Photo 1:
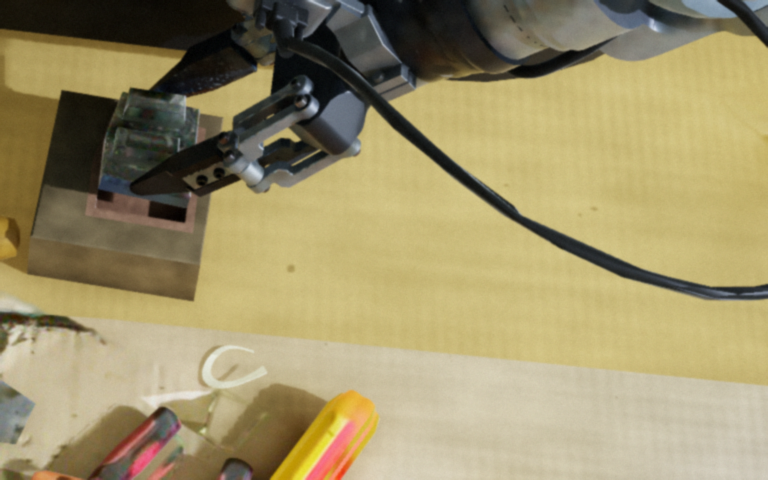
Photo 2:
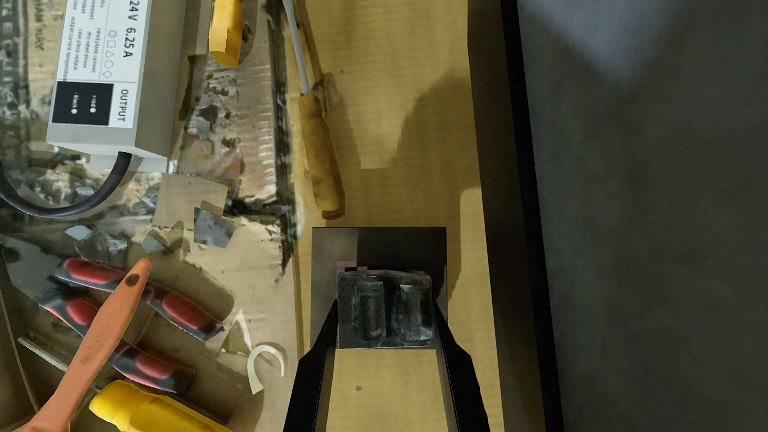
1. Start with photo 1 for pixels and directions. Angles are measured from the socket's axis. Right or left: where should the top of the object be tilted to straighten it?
left
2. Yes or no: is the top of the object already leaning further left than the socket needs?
no
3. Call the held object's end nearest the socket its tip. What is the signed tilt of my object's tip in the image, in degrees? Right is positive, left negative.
-6°
